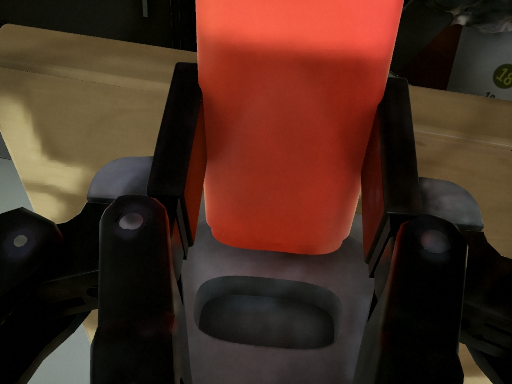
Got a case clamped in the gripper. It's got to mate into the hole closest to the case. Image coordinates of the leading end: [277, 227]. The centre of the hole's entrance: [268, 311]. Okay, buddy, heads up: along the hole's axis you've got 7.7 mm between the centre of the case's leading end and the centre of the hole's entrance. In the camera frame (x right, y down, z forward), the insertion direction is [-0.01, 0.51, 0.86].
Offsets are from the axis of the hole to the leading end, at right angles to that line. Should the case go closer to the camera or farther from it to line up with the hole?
Closer

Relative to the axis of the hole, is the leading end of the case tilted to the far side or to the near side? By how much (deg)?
9° to the near side

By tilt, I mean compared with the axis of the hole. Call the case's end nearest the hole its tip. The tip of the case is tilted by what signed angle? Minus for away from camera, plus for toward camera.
+9°

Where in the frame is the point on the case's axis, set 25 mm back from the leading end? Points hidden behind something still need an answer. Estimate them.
[282, 173]

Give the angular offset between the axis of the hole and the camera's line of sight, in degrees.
18

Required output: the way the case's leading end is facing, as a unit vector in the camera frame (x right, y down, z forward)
[-0.02, 0.63, 0.77]

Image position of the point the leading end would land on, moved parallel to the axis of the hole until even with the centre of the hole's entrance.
[276, 238]

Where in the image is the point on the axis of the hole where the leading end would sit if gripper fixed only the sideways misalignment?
[269, 302]

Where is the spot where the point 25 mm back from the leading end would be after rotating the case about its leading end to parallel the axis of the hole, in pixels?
[281, 184]
